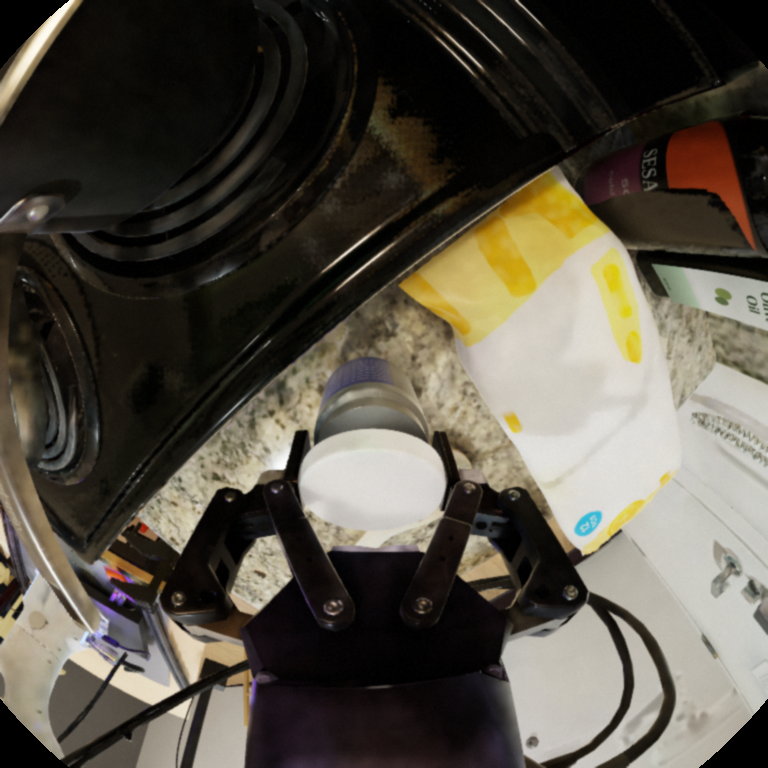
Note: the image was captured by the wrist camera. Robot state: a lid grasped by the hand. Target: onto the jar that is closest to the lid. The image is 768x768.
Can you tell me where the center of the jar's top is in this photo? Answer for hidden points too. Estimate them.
(373, 458)

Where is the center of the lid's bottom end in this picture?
(372, 477)

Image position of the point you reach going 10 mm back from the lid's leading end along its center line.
(372, 496)

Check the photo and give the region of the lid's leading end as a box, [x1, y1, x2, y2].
[301, 428, 443, 513]

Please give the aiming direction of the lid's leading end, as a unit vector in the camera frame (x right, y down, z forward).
[-0.03, -0.62, 0.78]

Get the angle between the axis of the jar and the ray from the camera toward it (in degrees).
32

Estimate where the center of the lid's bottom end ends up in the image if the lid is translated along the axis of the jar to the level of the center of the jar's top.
(371, 458)

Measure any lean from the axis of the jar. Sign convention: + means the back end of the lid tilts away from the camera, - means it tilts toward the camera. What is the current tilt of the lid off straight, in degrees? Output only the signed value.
+19

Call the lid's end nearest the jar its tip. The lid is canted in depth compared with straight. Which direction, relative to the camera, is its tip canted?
Toward the camera

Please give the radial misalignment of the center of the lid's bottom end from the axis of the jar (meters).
0.001
